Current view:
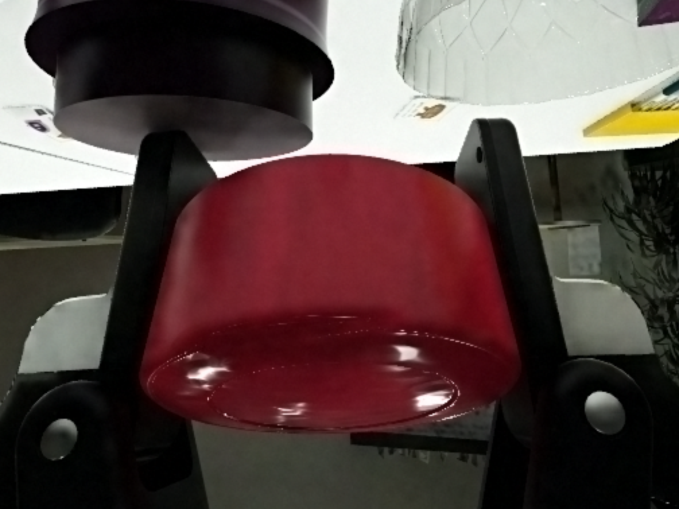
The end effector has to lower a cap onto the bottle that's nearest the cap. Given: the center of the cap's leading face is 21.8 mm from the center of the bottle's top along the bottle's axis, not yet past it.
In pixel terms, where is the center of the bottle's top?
(194, 136)
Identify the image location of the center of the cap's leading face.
(333, 256)
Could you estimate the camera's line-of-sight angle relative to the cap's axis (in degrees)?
59°
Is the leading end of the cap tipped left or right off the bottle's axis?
right
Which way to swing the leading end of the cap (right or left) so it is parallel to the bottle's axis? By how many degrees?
left, 5°
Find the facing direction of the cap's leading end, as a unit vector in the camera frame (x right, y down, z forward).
[-0.04, -0.78, 0.63]
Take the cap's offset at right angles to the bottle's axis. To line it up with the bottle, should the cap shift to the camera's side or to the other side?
the other side
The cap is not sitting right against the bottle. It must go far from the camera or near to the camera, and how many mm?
Far from the camera, by 8.2 mm.
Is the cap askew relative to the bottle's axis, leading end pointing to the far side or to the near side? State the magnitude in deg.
far side, 30°
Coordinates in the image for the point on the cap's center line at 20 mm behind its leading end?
(334, 384)
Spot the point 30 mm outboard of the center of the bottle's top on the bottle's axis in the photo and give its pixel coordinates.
(191, 310)
